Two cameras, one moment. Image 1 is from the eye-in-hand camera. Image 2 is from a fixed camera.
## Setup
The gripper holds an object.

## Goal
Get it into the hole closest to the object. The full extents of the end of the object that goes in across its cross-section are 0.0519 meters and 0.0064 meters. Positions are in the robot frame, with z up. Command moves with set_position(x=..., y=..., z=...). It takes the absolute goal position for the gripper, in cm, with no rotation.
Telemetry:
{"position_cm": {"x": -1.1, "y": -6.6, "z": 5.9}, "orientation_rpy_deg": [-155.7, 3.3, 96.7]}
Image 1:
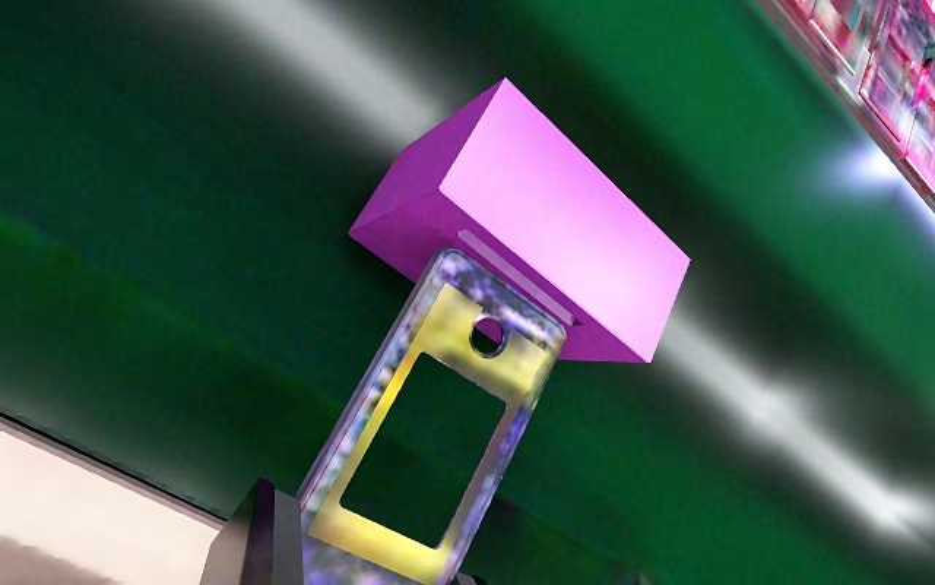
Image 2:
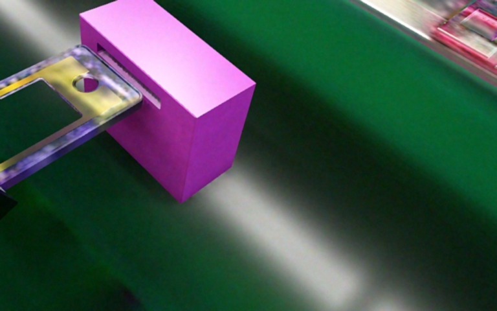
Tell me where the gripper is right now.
{"x": -1.1, "y": -6.6, "z": 5.9}

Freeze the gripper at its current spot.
set_position(x=-1.1, y=-6.6, z=5.9)
